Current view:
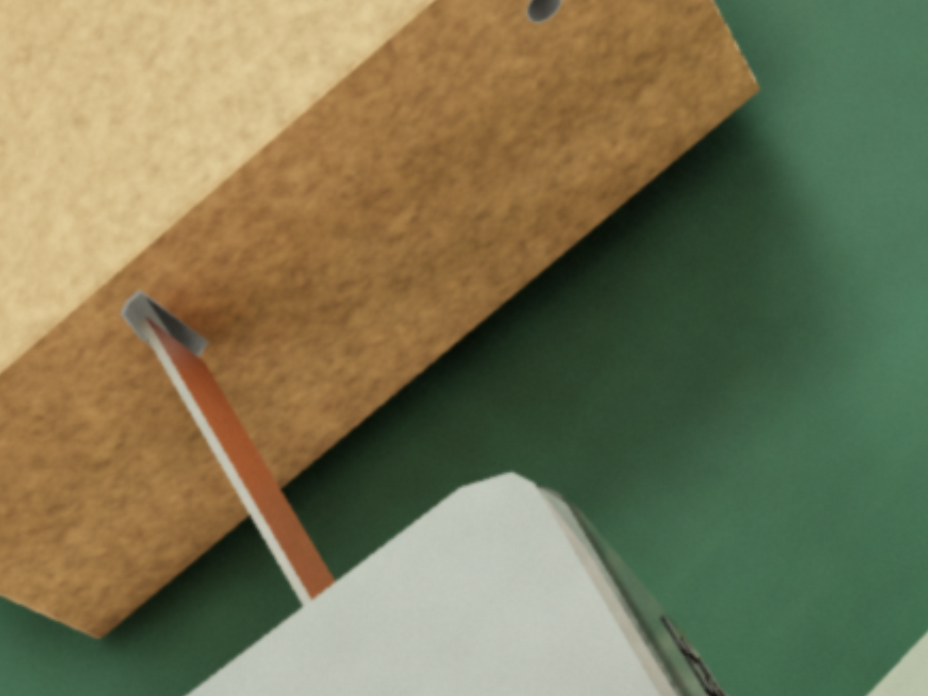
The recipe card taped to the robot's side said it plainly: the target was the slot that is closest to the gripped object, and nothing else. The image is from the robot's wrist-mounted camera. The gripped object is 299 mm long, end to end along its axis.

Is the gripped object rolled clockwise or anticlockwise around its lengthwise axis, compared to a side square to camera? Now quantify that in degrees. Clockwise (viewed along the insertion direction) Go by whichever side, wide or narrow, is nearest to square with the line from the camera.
Anticlockwise, 16°

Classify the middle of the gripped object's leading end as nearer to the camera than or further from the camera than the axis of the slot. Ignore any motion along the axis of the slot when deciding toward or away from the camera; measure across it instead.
Further

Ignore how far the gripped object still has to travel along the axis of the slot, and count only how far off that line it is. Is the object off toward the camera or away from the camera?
away from the camera

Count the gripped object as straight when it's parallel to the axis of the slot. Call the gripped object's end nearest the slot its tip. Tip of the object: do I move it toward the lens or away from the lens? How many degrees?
Toward the lens, 2°

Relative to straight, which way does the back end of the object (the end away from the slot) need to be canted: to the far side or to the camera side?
Far side

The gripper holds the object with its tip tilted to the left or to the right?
The tip is tilted to the right.

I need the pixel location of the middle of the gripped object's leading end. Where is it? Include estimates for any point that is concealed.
(171, 341)

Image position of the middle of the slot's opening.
(162, 330)

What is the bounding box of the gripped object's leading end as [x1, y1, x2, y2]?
[137, 315, 203, 366]

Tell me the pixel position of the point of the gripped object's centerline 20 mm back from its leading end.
(256, 494)

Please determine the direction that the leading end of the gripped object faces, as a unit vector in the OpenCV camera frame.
[-0.49, -0.78, 0.38]

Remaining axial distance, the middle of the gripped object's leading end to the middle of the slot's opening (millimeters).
1.0 mm

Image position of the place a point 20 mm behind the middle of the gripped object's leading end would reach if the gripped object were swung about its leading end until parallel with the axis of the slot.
(271, 491)

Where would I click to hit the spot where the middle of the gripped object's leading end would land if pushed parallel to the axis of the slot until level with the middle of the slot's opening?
(166, 333)
